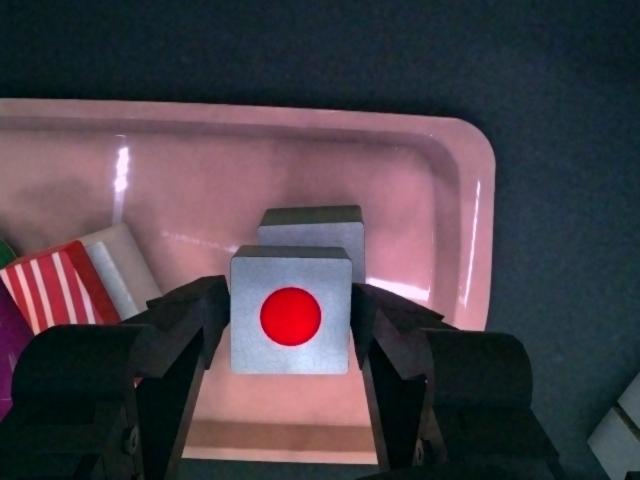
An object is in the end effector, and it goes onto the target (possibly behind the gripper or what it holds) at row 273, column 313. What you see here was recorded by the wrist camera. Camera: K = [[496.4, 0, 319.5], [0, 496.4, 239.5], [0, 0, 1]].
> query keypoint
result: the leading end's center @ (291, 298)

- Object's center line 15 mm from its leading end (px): (290, 311)
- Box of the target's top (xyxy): [255, 221, 367, 322]
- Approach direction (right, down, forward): [0.03, -0.35, 0.94]
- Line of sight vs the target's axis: 24°
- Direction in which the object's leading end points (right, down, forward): [-0.05, -0.15, 0.99]
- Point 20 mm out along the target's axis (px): (310, 300)
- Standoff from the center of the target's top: 5.1 mm
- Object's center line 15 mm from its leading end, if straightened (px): (287, 319)
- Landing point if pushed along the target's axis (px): (292, 291)
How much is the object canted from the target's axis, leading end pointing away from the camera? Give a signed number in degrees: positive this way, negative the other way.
+12
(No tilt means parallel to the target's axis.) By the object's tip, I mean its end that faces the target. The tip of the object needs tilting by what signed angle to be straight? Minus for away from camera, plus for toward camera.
+12°
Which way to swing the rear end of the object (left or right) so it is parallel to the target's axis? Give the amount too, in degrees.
3° left
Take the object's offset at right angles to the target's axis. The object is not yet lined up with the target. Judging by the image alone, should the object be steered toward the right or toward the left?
Toward the right
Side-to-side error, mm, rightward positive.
-6.2 mm
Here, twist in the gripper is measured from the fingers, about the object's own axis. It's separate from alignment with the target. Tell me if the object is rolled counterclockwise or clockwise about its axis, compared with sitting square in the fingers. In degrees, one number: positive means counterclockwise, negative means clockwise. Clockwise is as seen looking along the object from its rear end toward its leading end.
0
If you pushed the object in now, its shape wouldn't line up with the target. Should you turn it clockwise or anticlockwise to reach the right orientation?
Turn it anticlockwise.
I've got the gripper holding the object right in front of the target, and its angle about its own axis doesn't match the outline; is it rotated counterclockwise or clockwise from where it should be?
It's rotated 5° clockwise from where it should be.
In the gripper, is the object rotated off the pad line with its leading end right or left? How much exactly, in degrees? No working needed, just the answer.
0°
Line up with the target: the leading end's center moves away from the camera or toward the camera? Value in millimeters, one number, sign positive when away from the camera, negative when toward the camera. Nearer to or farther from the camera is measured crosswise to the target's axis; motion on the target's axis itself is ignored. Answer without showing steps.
-8.0
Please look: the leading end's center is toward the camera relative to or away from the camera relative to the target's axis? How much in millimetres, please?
8.0 mm away
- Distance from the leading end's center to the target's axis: 10.1 mm
